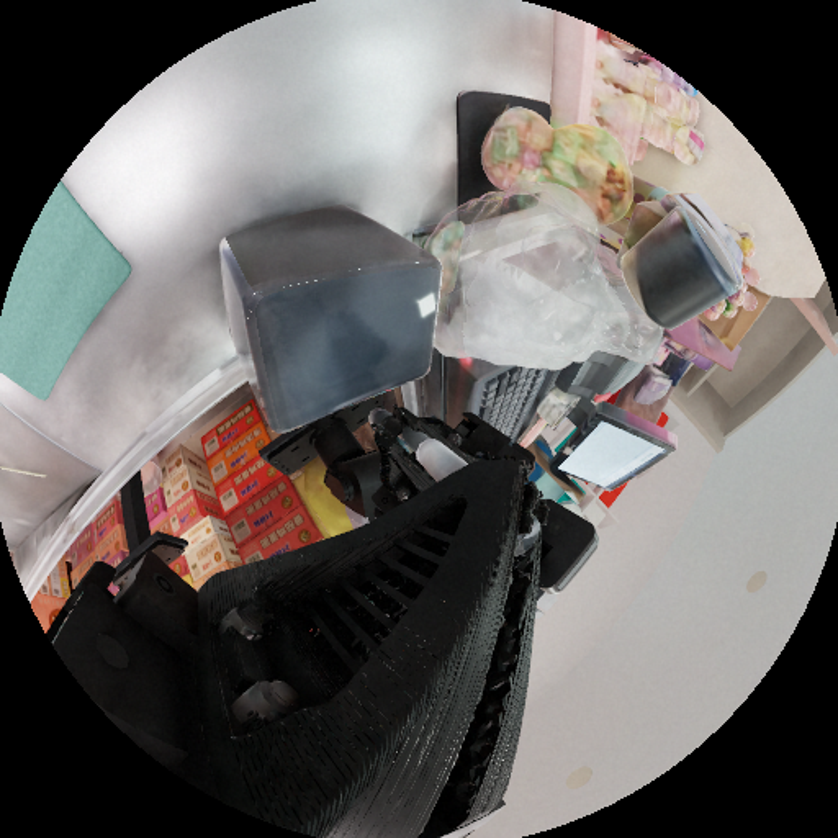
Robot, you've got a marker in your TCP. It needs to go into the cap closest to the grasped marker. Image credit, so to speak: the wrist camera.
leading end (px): (410, 433)
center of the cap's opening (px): (392, 427)
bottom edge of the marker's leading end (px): (410, 442)
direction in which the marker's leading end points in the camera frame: [-0.31, -0.23, 0.92]
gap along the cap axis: 7.4 mm
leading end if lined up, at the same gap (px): (397, 431)
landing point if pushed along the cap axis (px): (404, 430)

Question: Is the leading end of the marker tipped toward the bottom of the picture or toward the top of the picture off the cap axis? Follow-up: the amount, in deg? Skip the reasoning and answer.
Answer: up, 3 degrees

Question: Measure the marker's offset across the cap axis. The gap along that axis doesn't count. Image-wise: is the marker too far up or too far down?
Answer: Too far down

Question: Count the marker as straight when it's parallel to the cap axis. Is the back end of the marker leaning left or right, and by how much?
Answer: Left, 3°

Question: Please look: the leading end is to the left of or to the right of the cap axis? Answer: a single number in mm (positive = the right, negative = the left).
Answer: 6.0

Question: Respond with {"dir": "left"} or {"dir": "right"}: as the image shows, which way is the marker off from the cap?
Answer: {"dir": "right"}
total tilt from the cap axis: 5 degrees
